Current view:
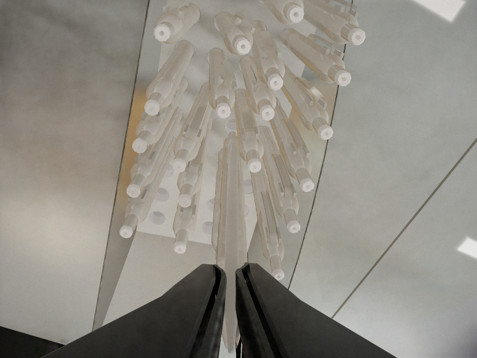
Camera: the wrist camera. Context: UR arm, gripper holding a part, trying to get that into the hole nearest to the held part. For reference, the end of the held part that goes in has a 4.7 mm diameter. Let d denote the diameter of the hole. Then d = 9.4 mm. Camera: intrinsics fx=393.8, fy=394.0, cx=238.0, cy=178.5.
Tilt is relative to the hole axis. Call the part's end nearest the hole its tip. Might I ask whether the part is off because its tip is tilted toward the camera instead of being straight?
No
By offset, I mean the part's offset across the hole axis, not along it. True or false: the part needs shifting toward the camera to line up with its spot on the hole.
False
